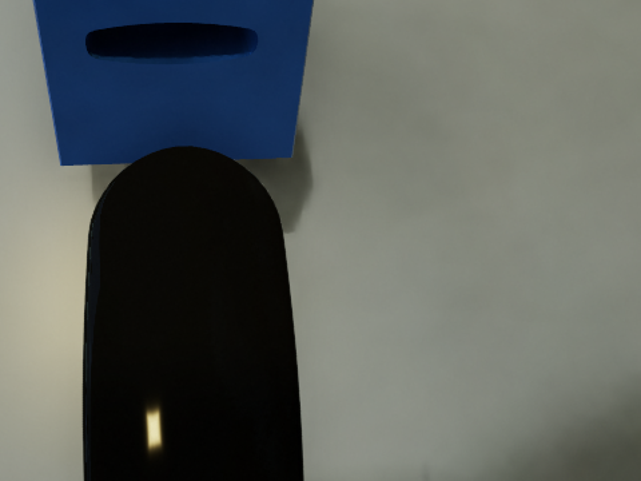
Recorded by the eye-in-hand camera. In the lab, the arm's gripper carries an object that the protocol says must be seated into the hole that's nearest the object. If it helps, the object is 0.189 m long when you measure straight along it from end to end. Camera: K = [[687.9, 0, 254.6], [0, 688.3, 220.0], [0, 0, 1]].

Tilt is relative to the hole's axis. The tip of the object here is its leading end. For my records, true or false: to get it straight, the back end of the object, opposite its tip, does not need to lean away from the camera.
True

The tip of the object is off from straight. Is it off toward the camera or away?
toward

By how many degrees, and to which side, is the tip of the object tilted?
4° to the right
